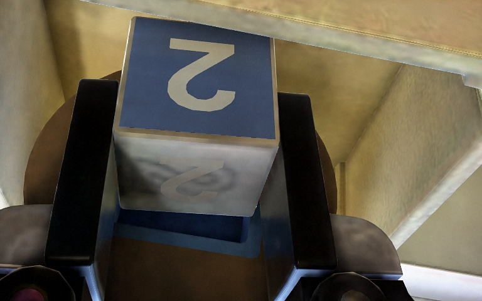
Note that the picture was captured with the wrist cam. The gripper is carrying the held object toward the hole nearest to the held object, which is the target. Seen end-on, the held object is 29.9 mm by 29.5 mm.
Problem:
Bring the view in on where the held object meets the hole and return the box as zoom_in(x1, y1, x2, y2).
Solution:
zoom_in(40, 10, 320, 290)
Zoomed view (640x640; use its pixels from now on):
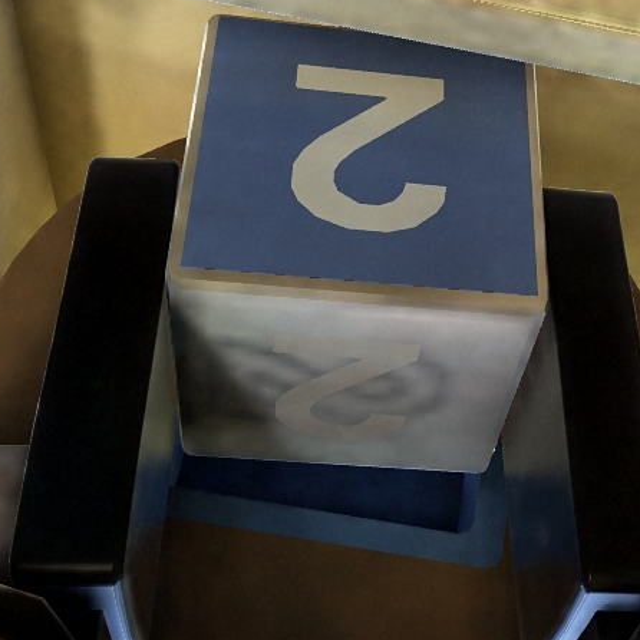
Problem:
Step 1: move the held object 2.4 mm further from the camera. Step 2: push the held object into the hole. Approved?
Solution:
No. That move goes the wrong way. Turn the held object 7 degrees clockwise, as seen from its back end. Move the held object 2.4 mm nearer to the camera. Then slide it straight in.
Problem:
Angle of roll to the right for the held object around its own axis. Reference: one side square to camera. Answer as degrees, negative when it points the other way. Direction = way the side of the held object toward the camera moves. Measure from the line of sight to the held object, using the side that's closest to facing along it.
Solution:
4
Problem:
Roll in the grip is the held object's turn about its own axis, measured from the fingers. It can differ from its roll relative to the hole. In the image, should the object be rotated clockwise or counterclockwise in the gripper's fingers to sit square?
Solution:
counterclockwise
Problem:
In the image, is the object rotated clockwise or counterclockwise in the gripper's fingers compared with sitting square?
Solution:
clockwise
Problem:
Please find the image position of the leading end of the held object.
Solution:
(343, 341)
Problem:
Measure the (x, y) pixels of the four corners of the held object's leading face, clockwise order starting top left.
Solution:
(214, 217), (482, 241), (487, 479), (180, 460)
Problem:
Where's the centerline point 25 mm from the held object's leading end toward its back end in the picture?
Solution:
(364, 185)
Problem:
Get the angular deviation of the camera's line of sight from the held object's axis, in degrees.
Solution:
33 degrees
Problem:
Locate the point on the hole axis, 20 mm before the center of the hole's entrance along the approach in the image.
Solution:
(350, 254)
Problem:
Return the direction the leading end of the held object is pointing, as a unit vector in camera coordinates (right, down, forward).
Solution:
[-0.15, 0.55, 0.82]
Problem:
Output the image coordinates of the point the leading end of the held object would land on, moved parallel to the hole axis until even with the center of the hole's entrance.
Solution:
(342, 352)
